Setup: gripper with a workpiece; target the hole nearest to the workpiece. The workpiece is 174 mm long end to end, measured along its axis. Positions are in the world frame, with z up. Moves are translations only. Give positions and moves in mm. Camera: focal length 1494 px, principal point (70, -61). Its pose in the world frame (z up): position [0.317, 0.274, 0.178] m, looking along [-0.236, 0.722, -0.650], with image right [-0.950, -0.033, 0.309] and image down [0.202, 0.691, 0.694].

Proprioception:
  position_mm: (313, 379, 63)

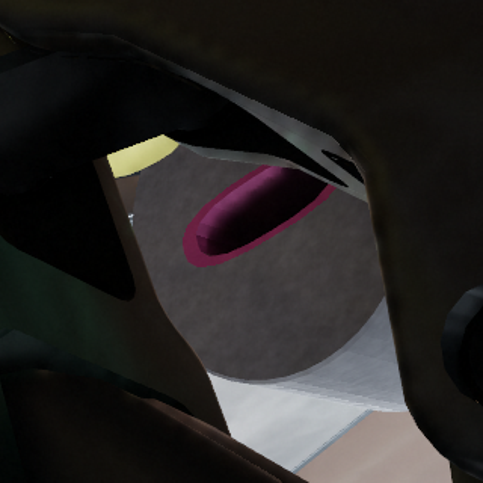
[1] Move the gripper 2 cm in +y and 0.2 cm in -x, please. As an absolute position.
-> (311, 399, 63)

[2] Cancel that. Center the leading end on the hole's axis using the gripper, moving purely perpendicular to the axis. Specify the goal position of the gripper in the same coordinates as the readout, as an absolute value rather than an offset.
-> (312, 378, 66)
